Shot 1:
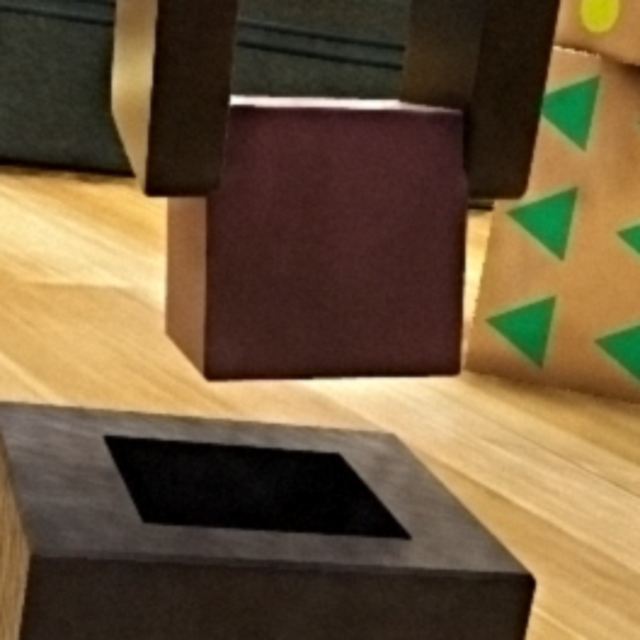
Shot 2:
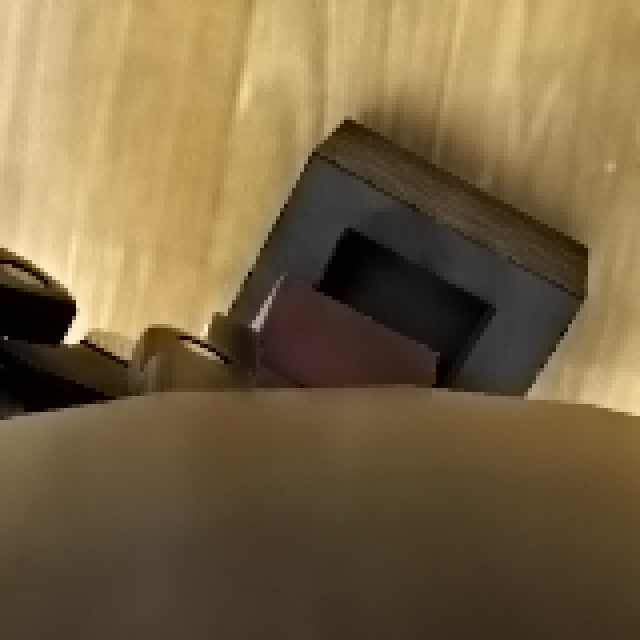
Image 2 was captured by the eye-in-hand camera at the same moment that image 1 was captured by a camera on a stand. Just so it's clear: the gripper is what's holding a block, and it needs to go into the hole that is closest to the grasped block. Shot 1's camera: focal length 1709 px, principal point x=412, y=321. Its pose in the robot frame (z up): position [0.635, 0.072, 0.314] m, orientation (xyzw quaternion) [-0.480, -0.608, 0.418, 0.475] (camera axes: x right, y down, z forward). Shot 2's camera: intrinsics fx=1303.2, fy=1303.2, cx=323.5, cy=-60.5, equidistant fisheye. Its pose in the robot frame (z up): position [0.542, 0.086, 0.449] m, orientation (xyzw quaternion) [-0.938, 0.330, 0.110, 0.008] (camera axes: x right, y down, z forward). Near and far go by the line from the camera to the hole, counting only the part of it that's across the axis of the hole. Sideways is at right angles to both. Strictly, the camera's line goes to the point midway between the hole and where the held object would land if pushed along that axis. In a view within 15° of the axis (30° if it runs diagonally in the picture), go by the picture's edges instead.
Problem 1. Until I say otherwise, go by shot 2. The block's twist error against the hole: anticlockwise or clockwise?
The twist error is clockwise.
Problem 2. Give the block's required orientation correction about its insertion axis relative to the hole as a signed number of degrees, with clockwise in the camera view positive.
-2°
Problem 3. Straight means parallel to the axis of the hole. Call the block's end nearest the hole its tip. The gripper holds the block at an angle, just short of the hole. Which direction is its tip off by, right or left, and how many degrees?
Left, 7 degrees
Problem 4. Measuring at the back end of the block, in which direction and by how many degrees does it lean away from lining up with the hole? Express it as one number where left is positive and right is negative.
-7°
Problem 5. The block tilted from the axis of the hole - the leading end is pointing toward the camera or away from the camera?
Toward
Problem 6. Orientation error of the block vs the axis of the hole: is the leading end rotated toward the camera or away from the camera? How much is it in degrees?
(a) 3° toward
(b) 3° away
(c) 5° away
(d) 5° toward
d
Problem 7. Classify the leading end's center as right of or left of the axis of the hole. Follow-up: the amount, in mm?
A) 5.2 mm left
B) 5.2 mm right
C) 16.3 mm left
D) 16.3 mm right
A
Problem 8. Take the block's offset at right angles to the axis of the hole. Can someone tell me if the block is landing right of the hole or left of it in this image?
It's landing left of it.
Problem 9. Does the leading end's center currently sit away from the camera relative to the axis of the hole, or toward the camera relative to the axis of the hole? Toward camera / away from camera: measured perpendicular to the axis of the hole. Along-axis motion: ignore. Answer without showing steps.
Away
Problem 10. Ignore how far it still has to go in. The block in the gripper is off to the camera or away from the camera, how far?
Away from the camera, 5.1 mm.
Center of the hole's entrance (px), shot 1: x=251, y=485
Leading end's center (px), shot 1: x=306, y=355
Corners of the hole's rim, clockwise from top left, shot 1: x=101, y=434, x=339, y=453, x=413, y=539, x=143, y=523
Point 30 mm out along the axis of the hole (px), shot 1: x=299, y=190
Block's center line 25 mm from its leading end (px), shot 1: x=313, y=109
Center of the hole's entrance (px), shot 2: x=382, y=335
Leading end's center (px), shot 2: x=321, y=376
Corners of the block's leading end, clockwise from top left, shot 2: x=284, y=270, x=439, y=353, x=356, y=473, x=208, y=396
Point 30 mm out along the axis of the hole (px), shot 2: x=344, y=412
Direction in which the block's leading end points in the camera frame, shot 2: [0.14, -0.19, 0.97]
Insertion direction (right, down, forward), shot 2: [0.21, -0.06, 0.98]
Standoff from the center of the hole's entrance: 12.5 mm
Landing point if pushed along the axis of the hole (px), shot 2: x=338, y=346
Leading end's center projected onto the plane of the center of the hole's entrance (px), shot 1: x=286, y=471
